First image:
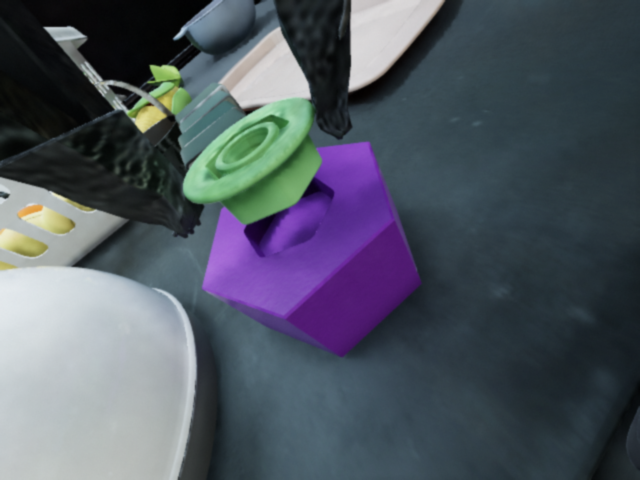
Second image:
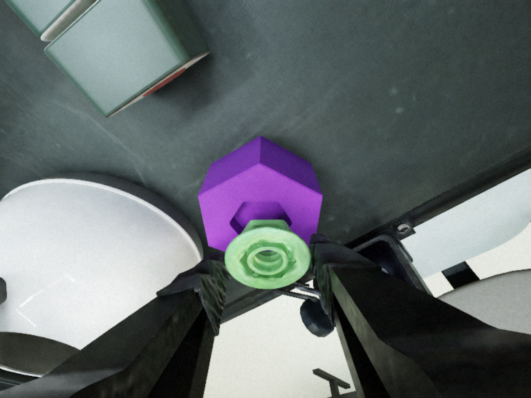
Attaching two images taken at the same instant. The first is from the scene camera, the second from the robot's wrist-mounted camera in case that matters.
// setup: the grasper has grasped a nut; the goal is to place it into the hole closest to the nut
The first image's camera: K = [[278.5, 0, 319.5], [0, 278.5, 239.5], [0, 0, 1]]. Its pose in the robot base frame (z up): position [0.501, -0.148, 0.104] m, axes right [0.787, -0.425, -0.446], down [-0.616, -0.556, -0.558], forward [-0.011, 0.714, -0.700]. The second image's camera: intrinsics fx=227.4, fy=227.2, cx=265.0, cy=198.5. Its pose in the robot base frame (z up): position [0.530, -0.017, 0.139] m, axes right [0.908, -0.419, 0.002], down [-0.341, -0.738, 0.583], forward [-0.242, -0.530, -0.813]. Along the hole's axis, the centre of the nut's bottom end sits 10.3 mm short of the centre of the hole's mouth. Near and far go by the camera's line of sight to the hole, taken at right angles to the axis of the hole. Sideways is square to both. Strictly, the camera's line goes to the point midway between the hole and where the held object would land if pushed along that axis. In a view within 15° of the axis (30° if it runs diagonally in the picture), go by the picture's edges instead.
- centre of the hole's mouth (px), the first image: (286, 212)
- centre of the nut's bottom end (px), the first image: (275, 185)
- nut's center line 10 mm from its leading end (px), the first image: (251, 153)
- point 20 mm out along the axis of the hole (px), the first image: (241, 159)
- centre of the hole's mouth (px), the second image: (260, 223)
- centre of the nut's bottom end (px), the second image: (267, 240)
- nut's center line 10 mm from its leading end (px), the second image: (267, 257)
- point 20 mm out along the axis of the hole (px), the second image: (260, 256)
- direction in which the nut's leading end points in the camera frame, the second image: [-0.01, -0.53, 0.85]
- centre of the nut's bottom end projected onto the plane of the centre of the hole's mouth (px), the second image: (267, 224)
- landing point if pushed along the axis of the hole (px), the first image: (295, 210)
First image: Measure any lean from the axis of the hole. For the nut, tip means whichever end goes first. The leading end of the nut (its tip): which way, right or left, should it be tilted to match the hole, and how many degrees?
Right, 1.7°
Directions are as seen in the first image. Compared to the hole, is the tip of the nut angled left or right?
Left.
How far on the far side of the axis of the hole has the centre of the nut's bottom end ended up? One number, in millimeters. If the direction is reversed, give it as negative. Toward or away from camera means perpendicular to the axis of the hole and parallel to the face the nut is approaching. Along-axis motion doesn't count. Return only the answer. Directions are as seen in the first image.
-2.1
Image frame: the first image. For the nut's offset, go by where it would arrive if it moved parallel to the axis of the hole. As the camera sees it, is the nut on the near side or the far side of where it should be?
the near side
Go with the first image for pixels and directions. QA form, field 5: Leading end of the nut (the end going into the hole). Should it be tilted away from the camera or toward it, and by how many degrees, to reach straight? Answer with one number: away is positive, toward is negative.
2.8°
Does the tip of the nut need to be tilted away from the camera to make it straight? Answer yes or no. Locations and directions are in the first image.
yes
